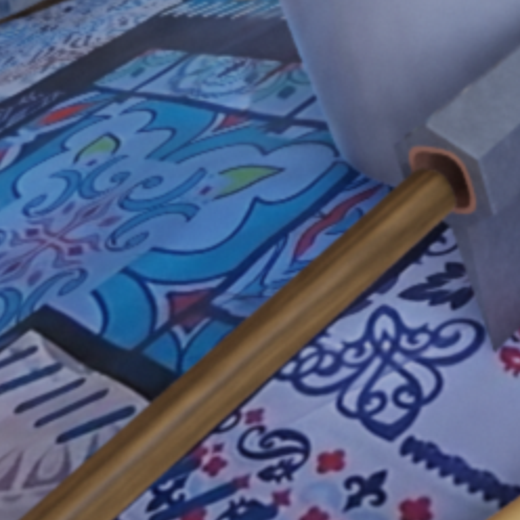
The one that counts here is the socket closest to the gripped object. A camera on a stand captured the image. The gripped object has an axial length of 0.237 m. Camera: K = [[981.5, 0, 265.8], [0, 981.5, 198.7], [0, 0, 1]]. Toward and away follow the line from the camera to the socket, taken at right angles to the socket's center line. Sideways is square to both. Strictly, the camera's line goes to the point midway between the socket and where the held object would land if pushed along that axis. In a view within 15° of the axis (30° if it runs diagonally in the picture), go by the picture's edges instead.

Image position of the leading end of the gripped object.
(439, 185)
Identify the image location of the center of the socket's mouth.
(441, 180)
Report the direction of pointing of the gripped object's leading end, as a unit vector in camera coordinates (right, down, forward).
[0.73, -0.61, 0.31]
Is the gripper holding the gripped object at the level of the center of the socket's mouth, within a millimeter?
Yes
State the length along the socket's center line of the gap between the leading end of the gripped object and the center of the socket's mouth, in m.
0.0006 m
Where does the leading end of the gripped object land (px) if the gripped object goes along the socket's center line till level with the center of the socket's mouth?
(441, 183)
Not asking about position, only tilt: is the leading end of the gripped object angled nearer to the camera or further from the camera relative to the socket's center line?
Nearer
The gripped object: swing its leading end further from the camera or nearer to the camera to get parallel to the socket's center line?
Further
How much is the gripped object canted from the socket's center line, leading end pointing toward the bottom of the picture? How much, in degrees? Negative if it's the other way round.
-1
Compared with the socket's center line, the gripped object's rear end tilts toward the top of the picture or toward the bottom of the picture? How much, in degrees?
Down, 1°
